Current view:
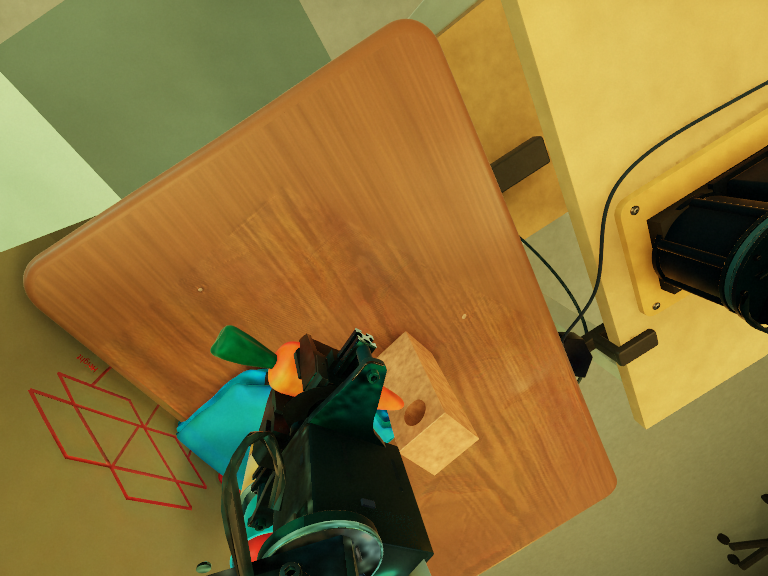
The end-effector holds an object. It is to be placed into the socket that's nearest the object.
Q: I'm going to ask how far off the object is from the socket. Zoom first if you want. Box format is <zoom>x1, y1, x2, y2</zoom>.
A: <zoom>360, 360, 460, 460</zoom>
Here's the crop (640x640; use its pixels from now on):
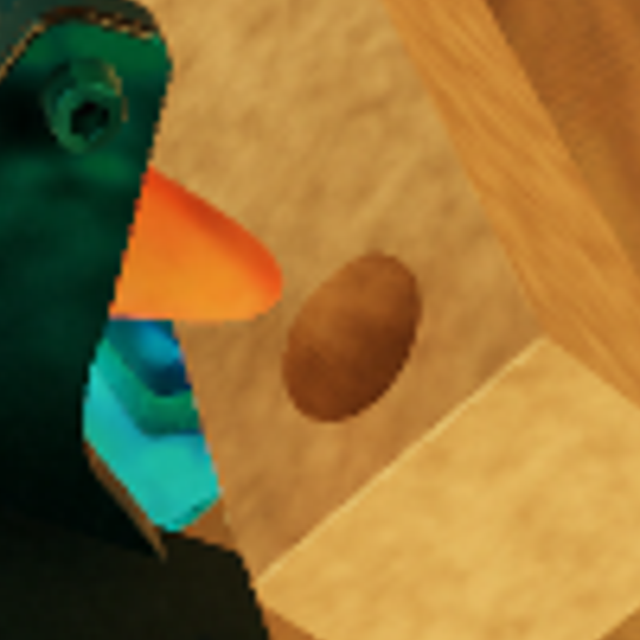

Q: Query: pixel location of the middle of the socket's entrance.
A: (351, 335)

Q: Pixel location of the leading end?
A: (274, 289)

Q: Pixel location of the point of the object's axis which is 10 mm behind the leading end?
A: (204, 264)

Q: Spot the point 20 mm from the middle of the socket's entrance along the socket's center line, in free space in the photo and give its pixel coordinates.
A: (226, 245)

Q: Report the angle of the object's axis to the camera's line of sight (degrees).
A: 49°

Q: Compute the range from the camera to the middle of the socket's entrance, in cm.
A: 25.2 cm

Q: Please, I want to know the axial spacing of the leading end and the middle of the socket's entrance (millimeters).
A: 10 mm

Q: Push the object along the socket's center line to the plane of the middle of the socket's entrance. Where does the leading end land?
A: (335, 333)

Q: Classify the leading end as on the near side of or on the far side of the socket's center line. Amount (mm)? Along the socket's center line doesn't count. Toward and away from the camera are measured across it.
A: Far side, 2 mm

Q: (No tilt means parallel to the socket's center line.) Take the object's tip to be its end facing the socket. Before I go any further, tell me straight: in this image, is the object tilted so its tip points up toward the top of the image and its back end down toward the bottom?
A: Yes

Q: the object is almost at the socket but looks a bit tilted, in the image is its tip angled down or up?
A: its tip is angled up.

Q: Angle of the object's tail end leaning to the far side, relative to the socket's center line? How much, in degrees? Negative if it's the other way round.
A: -3
